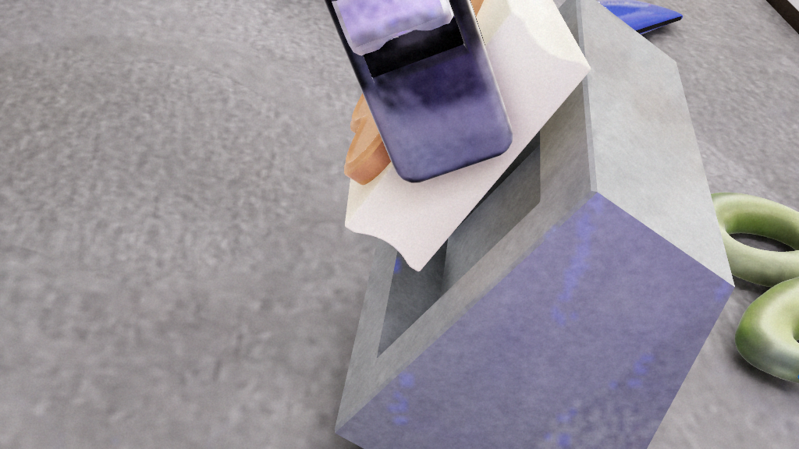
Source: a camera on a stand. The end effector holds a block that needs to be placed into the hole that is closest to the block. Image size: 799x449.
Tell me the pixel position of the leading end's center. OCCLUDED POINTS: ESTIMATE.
[489, 124]

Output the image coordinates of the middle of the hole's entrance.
[460, 206]

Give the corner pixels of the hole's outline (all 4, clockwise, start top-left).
[539, 64], [540, 201], [376, 358], [405, 209]

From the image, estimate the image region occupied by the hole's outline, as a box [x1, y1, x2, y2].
[376, 64, 540, 358]

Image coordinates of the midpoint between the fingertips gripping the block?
[453, 113]

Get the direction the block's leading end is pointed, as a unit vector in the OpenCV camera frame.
[0.81, 0.51, 0.27]

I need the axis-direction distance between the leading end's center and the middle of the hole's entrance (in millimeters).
5.4

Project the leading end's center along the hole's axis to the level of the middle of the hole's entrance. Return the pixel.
[509, 138]

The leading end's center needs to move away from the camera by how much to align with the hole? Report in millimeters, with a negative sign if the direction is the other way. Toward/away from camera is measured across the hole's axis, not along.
1.4

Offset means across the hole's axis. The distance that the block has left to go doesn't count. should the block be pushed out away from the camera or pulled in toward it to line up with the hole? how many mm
pushed out away from the camera, 1.4 mm

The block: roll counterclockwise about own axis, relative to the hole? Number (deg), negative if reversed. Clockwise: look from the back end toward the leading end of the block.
11

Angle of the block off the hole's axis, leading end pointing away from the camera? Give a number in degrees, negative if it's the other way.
0
